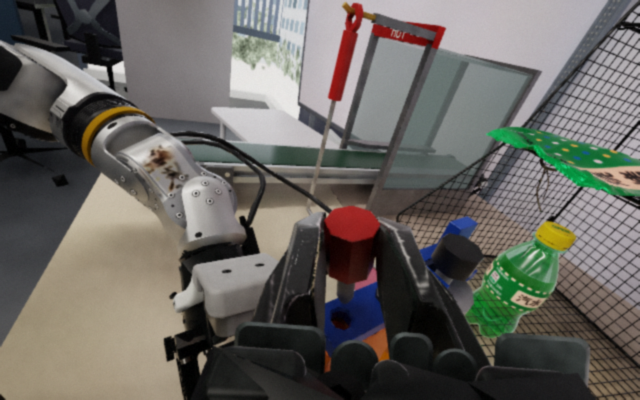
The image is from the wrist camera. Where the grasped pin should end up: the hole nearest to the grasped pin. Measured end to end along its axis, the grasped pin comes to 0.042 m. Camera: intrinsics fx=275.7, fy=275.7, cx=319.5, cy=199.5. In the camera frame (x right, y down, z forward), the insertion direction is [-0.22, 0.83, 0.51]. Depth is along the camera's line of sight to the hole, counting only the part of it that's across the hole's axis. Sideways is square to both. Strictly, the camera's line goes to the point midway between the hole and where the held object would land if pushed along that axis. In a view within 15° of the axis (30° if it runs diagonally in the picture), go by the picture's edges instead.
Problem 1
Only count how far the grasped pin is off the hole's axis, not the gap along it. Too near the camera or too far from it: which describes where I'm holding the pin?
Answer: Too far from it.

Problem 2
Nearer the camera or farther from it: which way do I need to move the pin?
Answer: Nearer the camera.

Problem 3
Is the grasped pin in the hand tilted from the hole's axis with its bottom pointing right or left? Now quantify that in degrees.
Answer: right, 9.7°

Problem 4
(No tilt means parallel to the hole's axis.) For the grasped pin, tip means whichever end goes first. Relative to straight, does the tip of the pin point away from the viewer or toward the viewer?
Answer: away

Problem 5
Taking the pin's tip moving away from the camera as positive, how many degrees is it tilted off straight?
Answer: 8.6°
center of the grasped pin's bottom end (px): [344, 299]
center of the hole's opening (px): [341, 318]
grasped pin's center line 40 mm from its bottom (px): [351, 226]
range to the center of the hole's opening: 12.1 cm
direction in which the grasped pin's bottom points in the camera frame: [-0.01, 0.81, 0.58]
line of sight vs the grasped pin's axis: 34.9°
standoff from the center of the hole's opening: 4 mm
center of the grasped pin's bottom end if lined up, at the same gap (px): [344, 312]
